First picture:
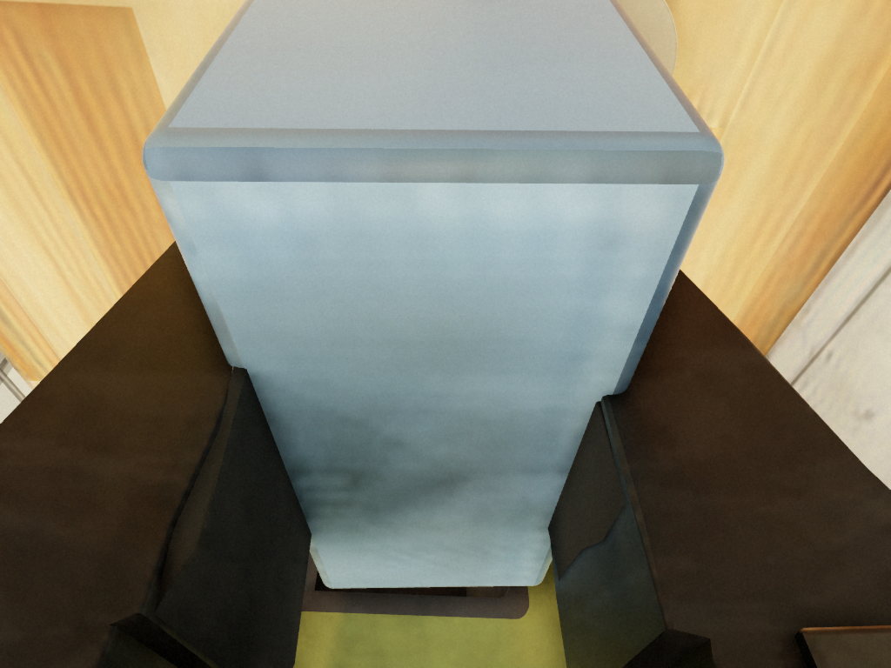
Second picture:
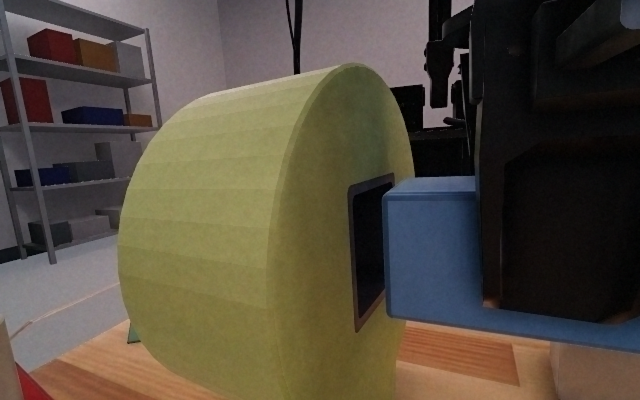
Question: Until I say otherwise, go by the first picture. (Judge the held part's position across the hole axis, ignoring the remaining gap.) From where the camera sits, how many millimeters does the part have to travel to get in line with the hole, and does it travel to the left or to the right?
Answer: 4 mm, to the left

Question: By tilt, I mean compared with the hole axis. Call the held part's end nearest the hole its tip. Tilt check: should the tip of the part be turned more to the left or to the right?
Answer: left

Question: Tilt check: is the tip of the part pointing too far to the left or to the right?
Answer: right

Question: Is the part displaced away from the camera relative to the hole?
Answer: No

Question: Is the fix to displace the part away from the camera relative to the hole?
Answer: Yes

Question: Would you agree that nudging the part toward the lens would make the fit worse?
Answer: Yes
